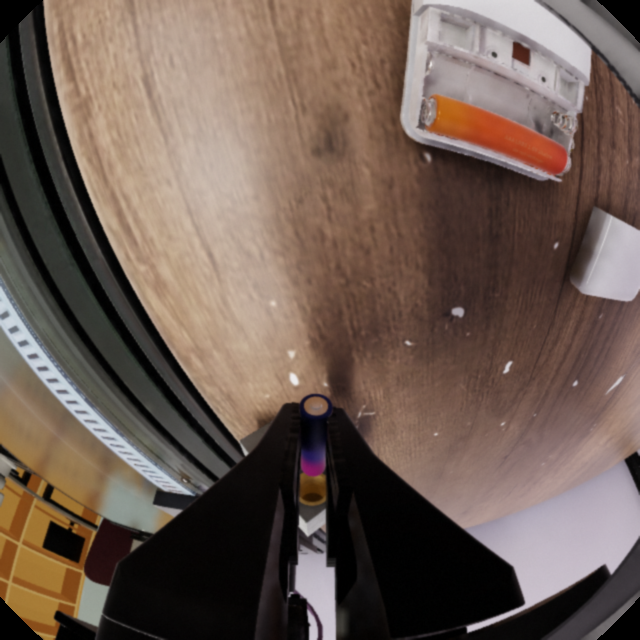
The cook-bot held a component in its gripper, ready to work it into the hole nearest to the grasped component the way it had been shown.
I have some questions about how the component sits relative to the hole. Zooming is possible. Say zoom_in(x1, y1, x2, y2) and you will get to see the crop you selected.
zoom_in(240, 400, 380, 540)
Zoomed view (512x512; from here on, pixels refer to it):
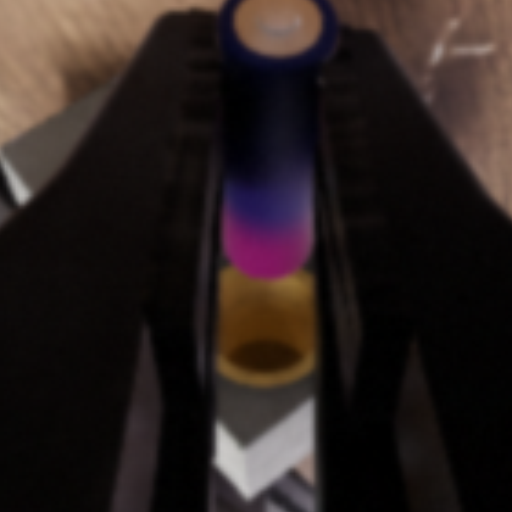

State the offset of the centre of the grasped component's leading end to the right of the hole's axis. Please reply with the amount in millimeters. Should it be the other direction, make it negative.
0.5

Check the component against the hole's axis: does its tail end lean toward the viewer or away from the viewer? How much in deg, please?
Away, 1 degree

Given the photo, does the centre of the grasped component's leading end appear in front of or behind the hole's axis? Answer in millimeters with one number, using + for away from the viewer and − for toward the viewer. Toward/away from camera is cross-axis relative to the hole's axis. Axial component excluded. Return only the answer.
6.3

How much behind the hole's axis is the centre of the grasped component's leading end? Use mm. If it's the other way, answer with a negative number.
6.3

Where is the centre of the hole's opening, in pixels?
[264, 321]

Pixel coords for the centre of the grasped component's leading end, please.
[267, 242]

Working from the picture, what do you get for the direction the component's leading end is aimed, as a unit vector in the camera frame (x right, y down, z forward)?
[-0.04, 0.81, 0.59]

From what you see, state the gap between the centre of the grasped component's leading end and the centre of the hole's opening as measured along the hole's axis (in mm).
9.7 mm

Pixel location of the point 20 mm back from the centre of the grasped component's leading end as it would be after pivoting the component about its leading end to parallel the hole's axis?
[267, 162]

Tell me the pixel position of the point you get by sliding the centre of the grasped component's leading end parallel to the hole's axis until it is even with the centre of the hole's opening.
[267, 274]
